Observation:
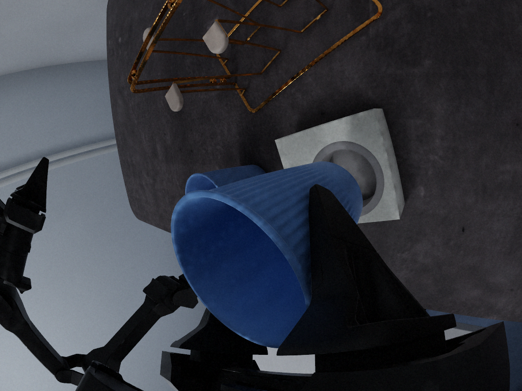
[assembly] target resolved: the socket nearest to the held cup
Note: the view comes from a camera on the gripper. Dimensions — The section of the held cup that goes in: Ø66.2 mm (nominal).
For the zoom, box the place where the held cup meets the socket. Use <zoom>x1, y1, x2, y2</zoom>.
<zoom>150, 90, 410, 350</zoom>
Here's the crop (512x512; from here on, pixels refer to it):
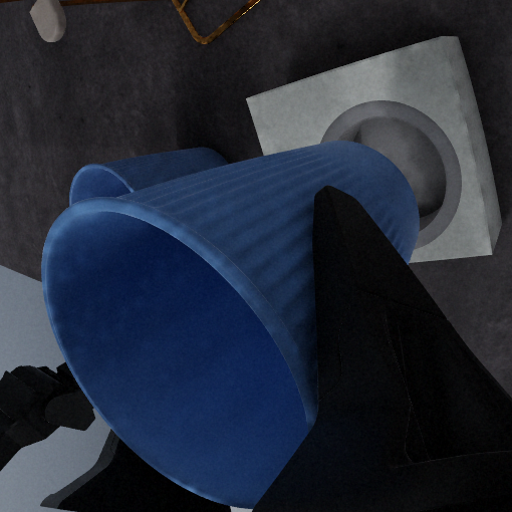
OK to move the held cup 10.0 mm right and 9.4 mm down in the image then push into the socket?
Not yet. That move goes the wrong way. Shift the held cup 10.0 mm left and 9.4 mm down in the image. Then guide it straight in.
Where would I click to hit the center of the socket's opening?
[385, 179]
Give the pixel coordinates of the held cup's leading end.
[348, 213]
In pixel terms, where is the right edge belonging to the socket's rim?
[445, 193]
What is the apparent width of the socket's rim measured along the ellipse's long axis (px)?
126 px
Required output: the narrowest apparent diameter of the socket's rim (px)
113 px
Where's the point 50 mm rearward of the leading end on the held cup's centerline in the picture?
[284, 268]
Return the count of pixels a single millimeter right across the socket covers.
1.8
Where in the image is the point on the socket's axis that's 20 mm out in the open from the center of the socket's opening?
[372, 189]
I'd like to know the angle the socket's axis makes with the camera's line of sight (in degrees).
24.4 degrees
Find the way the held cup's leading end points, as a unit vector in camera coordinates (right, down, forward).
[0.60, -0.33, 0.72]
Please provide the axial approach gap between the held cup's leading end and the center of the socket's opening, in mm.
77.1 mm
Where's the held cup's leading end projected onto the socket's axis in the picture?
[323, 228]
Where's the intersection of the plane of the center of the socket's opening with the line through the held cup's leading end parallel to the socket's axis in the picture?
[404, 166]
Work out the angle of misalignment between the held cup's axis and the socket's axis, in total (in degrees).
1.6 degrees
